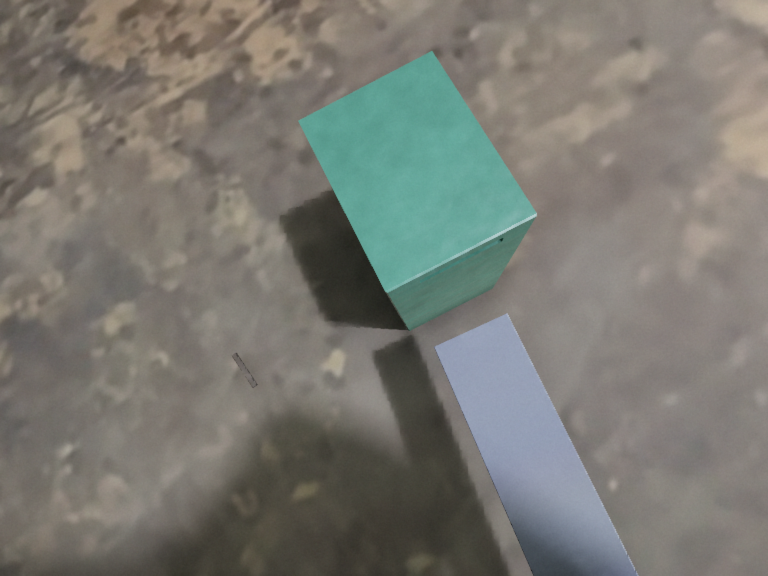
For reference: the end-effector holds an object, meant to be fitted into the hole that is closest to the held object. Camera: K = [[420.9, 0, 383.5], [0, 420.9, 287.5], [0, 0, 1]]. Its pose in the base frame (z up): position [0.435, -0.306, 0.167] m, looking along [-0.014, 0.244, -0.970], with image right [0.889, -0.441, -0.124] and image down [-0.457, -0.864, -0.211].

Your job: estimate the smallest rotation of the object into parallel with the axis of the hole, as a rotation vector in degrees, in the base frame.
[2, 0, 4]
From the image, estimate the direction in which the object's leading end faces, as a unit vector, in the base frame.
[0.07, 1.00, -0.04]
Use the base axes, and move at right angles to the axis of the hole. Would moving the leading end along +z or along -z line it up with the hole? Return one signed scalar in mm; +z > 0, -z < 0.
+10.0
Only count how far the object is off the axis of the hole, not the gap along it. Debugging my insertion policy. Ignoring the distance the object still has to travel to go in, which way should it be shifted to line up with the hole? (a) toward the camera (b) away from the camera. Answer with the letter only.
a
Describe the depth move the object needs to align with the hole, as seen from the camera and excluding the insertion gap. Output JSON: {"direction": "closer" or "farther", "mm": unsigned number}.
{"direction": "closer", "mm": 9.1}
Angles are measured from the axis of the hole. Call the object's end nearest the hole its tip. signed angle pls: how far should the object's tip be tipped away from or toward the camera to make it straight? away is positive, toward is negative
-3°
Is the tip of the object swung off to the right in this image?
Yes.
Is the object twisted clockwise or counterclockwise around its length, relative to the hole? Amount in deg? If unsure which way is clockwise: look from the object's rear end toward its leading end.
Counterclockwise, 14°
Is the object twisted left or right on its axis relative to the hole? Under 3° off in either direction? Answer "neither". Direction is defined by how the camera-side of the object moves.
Left
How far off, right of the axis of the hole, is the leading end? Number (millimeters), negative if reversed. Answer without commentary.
-6.4
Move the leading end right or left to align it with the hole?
Right
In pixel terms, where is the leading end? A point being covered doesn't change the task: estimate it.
[469, 330]
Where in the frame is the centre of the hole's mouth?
[461, 260]
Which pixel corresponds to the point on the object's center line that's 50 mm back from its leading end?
[569, 544]
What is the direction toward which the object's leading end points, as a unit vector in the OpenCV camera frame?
[-0.37, -0.89, 0.28]
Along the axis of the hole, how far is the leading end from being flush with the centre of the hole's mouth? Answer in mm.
14.5 mm
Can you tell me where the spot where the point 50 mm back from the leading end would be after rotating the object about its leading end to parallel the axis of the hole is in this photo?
[582, 534]
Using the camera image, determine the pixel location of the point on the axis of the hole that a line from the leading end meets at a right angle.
[492, 315]
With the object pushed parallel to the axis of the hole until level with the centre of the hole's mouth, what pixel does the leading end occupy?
[441, 280]
